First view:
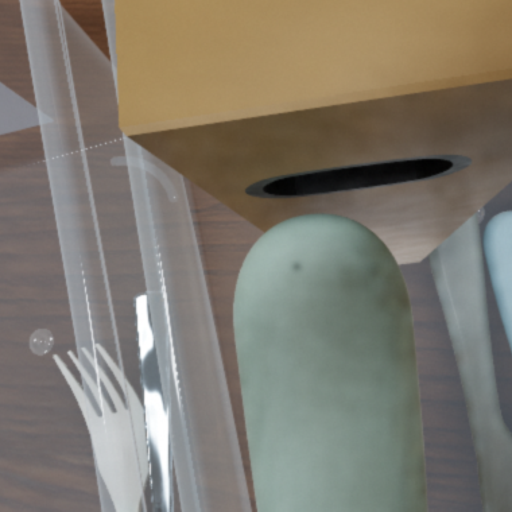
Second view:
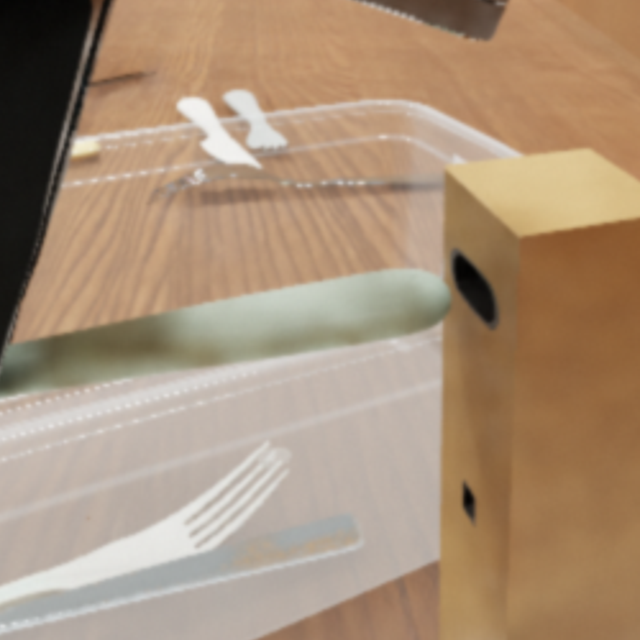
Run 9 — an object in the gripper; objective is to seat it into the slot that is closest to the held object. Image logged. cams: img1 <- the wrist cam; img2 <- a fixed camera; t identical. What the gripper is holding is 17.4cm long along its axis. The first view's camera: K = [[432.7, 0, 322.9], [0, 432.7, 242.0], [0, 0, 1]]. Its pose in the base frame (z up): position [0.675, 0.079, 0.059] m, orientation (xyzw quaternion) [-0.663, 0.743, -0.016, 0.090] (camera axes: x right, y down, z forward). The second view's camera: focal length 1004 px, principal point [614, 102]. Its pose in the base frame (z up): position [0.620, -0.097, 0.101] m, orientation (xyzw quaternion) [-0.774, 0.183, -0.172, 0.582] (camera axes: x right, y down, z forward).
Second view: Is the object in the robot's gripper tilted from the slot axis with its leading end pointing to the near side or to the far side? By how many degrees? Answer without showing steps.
far side, 1°
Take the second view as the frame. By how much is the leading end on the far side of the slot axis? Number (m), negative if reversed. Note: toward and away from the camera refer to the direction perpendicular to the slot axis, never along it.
0.0075
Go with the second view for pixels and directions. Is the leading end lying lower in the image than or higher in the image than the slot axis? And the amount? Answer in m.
0.0000 m
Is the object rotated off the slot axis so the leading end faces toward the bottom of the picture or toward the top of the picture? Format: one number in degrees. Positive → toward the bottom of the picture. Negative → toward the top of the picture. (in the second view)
0
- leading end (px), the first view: [309, 215]
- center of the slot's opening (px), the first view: [356, 178]
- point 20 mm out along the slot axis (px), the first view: [376, 345]
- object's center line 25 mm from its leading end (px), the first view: [331, 415]
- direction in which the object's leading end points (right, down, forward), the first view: [-0.11, -0.98, 0.16]
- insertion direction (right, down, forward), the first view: [-0.10, -0.98, 0.16]
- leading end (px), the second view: [448, 292]
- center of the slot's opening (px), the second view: [473, 287]
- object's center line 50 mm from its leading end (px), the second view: [192, 337]
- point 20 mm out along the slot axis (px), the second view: [376, 305]
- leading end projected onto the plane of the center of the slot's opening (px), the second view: [461, 289]
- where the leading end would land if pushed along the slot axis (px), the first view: [307, 193]
